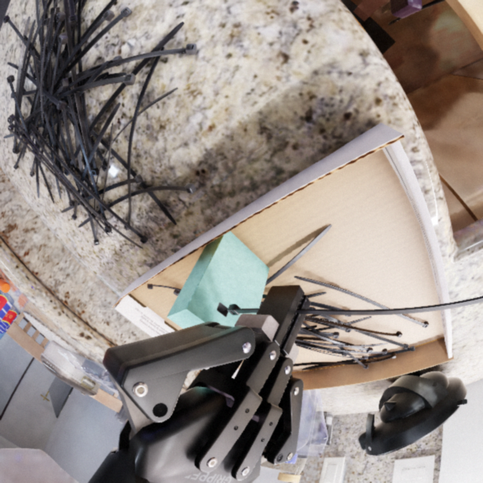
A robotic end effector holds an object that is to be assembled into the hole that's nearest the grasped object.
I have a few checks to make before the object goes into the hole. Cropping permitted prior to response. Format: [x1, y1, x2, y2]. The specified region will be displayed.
[200, 240, 300, 340]
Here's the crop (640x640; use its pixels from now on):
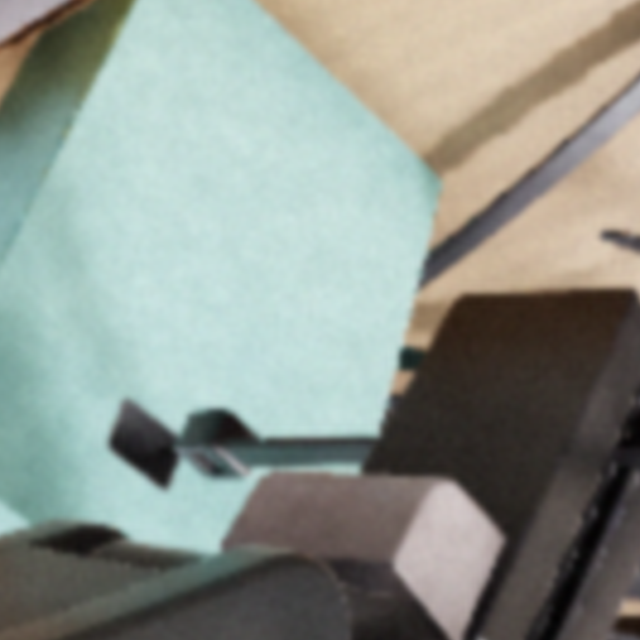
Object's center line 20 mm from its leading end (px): (326, 447)
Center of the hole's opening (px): (146, 444)

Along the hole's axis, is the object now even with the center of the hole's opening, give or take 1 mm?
No
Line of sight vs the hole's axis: 42°
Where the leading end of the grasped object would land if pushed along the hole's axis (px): (150, 462)

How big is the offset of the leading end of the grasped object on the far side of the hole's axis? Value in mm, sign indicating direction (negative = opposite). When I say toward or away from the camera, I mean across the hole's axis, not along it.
-0.4

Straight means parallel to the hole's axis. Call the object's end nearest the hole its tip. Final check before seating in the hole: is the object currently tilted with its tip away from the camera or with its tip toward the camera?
It is tilted with its tip 3° away from the camera.
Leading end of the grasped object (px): (196, 446)

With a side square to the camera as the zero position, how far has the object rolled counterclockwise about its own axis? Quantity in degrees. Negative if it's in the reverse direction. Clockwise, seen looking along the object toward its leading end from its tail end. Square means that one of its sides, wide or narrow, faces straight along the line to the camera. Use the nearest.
-33

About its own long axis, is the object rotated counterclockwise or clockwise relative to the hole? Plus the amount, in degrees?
Counterclockwise, 1°
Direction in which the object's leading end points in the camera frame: [-0.71, 0.19, 0.68]
